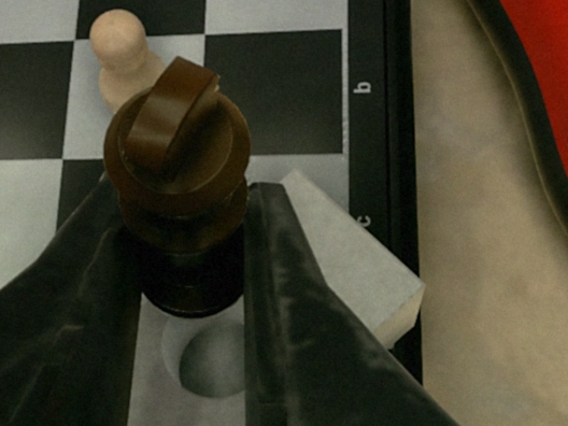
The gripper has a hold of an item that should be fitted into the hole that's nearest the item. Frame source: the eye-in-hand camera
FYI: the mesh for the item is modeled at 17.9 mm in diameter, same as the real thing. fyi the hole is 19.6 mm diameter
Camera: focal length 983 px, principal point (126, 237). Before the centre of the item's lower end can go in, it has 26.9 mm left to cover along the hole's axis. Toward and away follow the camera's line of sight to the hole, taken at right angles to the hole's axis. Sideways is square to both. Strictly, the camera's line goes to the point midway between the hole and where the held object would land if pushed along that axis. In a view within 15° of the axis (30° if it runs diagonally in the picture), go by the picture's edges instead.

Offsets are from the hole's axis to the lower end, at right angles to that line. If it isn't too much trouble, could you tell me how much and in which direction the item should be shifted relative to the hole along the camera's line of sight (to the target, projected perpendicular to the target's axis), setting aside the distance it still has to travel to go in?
5.0 mm toward the camera
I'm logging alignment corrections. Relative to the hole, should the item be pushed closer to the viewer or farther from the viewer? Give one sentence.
It should be pushed closer to the viewer.
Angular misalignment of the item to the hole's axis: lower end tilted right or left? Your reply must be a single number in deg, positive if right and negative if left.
-5
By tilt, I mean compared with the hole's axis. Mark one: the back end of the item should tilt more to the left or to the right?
left
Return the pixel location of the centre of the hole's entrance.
(215, 343)
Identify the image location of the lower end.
(193, 269)
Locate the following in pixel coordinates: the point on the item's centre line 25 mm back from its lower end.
(185, 209)
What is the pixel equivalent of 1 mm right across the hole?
5.6
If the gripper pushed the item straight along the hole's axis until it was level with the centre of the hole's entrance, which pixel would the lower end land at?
(212, 315)
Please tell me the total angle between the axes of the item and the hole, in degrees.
5
